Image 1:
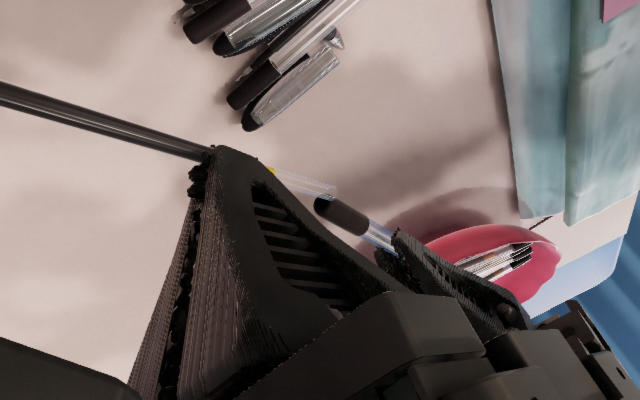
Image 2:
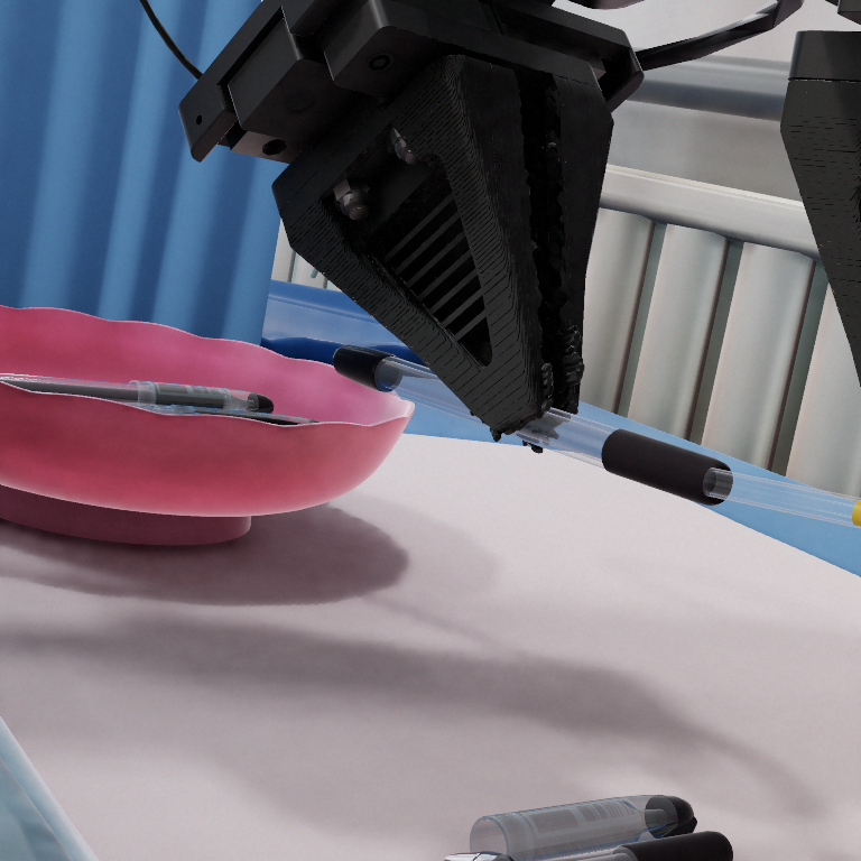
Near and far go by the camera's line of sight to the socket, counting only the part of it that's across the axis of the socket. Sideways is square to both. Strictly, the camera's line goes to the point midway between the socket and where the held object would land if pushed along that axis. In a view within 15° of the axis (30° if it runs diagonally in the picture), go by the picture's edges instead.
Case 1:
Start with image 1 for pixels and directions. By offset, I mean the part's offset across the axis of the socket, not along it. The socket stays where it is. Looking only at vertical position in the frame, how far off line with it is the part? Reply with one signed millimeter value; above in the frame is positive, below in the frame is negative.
+5.2 mm

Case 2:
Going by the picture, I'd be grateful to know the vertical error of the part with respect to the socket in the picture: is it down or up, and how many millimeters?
Up, 5.2 mm

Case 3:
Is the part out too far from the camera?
No

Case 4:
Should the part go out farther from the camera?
Yes

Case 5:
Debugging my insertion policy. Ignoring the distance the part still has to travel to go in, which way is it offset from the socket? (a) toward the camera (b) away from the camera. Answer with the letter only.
a

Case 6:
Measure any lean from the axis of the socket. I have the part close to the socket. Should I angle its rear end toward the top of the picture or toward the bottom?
Top

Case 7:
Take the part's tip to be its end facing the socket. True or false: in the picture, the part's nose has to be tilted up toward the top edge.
False

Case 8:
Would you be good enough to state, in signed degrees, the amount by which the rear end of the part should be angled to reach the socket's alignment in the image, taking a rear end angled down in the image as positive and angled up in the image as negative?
-10.3°
